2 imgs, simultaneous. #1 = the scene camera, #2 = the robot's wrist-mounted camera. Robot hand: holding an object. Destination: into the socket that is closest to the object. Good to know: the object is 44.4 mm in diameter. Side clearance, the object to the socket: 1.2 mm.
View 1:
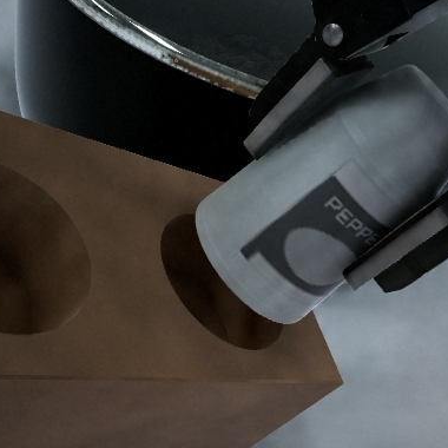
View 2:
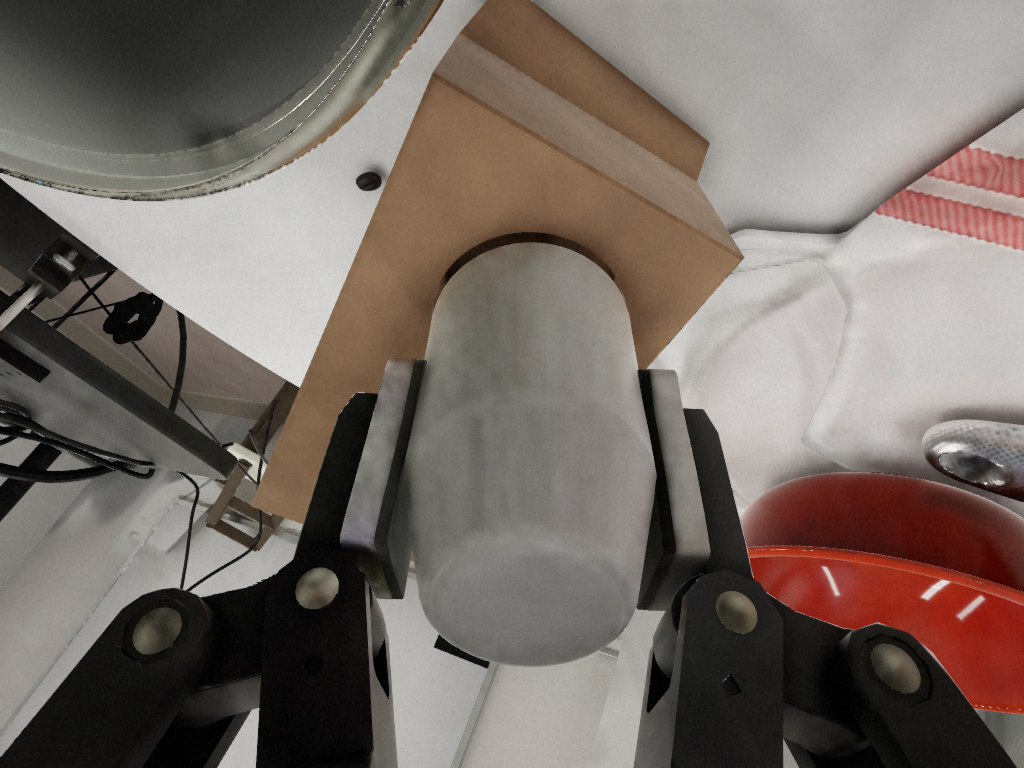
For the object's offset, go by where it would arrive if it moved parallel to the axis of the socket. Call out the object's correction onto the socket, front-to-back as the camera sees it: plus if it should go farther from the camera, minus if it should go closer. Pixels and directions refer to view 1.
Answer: -3 mm
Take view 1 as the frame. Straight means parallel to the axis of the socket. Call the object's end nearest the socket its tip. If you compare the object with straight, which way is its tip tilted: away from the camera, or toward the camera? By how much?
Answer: Toward the camera, 5 degrees
